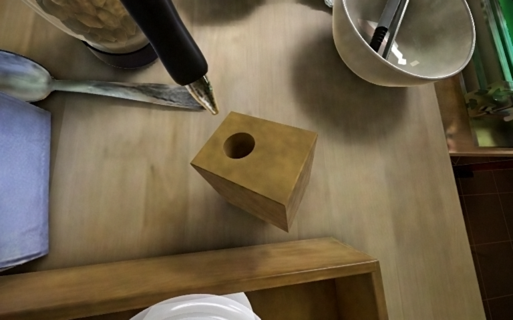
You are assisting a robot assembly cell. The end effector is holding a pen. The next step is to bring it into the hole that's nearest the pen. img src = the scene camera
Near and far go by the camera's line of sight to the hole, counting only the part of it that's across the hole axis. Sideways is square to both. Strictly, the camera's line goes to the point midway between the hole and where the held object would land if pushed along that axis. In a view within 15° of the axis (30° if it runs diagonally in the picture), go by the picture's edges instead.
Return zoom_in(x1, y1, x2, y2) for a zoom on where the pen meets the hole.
zoom_in(100, 0, 290, 190)
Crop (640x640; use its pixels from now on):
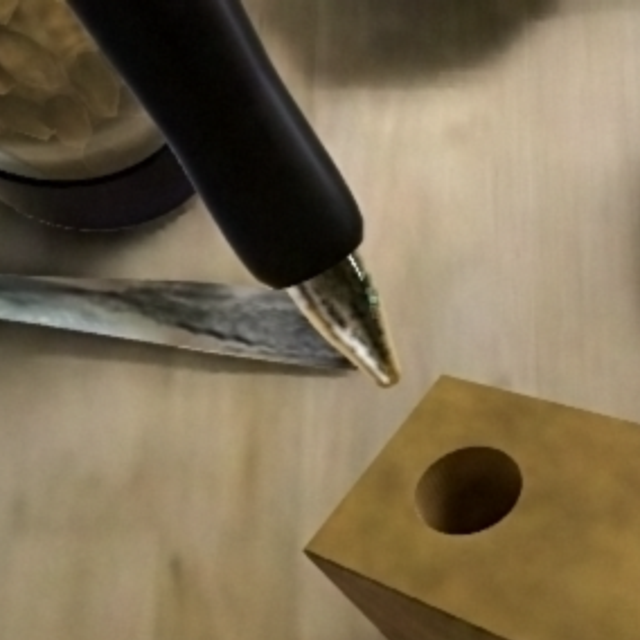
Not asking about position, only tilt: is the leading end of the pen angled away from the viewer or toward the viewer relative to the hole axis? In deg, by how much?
14° toward
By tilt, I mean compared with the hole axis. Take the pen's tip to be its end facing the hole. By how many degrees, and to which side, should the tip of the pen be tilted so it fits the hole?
6° to the left
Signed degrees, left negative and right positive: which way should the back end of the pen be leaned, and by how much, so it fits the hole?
+6°
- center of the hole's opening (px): [467, 488]
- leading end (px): [391, 381]
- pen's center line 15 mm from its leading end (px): [311, 251]
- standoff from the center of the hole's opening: 20.7 mm
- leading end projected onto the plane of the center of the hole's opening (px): [445, 491]
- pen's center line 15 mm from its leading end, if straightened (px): [330, 257]
